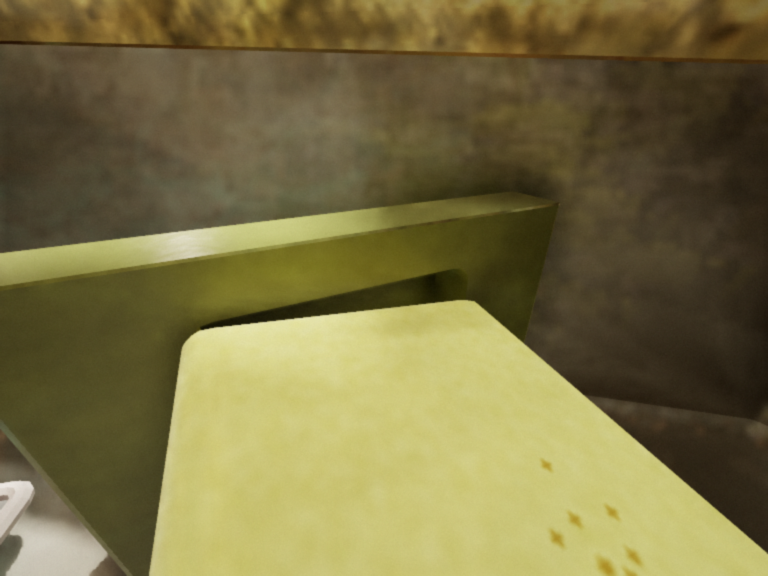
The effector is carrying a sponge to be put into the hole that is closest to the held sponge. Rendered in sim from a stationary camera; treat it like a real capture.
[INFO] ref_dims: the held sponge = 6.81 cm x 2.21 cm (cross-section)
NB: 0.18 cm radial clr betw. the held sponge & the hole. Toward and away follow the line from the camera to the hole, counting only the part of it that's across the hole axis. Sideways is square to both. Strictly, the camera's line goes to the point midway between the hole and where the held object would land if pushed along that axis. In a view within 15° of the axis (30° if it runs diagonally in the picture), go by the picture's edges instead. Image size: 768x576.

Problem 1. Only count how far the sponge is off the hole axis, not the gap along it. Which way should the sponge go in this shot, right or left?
It should go right.

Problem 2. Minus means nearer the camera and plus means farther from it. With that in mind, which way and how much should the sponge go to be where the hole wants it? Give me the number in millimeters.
+2.7 mm

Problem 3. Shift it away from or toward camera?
Away

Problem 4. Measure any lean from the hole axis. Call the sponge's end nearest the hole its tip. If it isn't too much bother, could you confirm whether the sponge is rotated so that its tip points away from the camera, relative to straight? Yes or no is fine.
No

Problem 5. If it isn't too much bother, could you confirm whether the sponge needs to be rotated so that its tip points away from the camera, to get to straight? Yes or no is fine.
Yes

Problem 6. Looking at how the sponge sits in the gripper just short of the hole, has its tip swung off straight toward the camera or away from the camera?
Its tip has swung 4° toward the camera.

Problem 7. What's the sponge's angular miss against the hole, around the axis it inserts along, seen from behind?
8 degrees clockwise

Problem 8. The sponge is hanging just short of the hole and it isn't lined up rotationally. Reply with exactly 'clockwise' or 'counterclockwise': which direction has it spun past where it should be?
clockwise

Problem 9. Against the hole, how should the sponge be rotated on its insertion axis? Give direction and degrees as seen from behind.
Anticlockwise 8°

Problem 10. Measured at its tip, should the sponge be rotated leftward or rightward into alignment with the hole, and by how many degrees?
Leftward, 3°

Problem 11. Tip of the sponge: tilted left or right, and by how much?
Right by 3°
